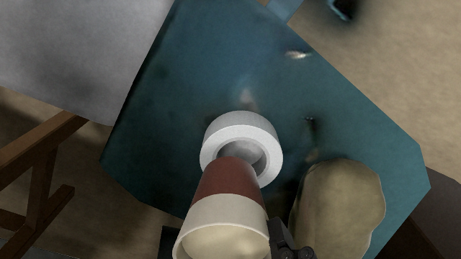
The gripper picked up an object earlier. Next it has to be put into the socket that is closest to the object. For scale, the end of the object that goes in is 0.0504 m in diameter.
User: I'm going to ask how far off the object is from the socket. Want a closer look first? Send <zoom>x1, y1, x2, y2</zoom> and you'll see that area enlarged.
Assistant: <zoom>150, 19, 390, 259</zoom>
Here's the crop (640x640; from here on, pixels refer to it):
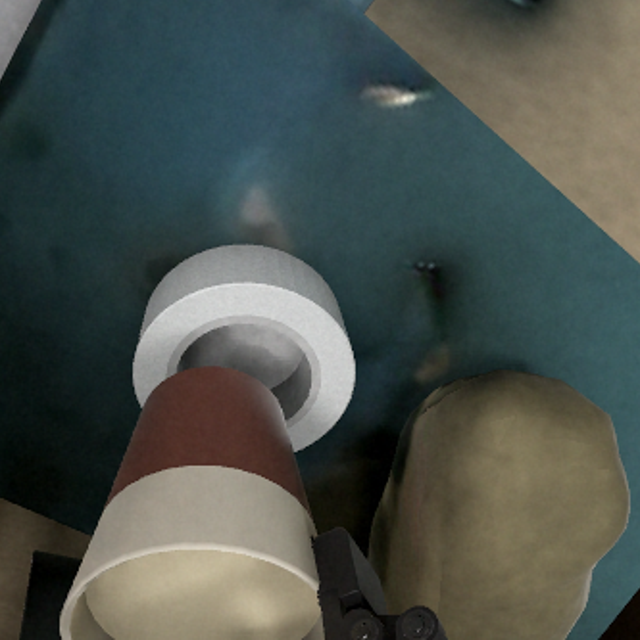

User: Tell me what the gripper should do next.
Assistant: Shift the object 10.7 mm right and 9.1 mm to the far side. Then slide it straight in.

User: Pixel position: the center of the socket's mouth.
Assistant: [243, 381]

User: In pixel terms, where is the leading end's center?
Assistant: [212, 419]

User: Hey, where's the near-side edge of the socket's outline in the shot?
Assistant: [244, 323]

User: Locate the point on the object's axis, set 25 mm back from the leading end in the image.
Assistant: [209, 475]

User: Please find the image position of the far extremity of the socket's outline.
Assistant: [242, 433]

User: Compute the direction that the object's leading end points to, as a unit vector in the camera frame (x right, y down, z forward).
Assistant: [0.03, -0.47, 0.88]

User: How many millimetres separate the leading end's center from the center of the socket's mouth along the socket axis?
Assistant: 32.5 mm

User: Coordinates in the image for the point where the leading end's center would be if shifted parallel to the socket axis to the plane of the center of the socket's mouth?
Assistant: [215, 361]
